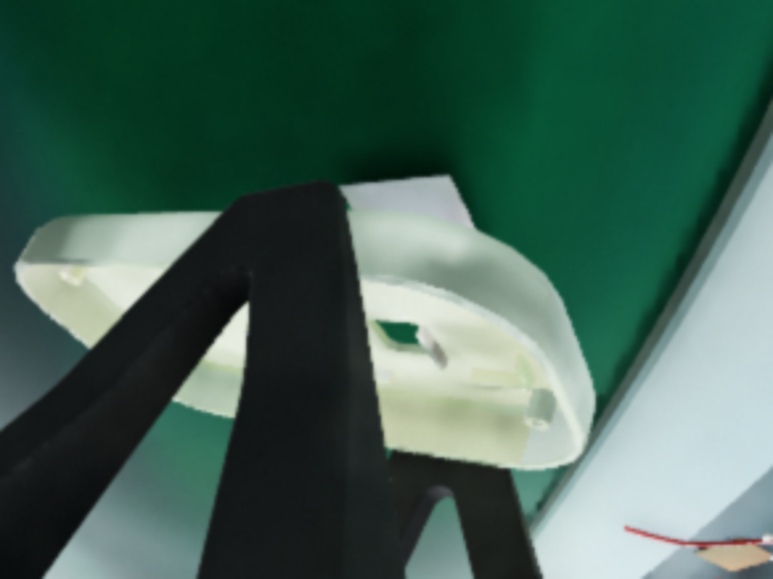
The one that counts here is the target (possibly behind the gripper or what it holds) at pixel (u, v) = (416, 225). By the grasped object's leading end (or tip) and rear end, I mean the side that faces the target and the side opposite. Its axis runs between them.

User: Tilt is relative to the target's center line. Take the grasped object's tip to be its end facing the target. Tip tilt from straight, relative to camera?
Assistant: 9° toward the camera.

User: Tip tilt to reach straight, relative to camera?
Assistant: 9° away from the camera.

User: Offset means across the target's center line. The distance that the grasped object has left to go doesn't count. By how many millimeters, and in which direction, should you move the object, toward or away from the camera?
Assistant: 1.6 mm away from the camera

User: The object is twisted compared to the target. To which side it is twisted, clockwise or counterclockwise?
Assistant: Clockwise

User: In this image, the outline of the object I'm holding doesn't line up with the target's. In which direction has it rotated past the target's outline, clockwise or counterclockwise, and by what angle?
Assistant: Clockwise, 2°.

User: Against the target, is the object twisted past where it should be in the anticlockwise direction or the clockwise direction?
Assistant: clockwise

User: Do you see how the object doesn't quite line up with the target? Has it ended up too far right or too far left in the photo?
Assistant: It's ended up too far left.

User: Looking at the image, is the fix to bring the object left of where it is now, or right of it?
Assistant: The fix is to bring it right.
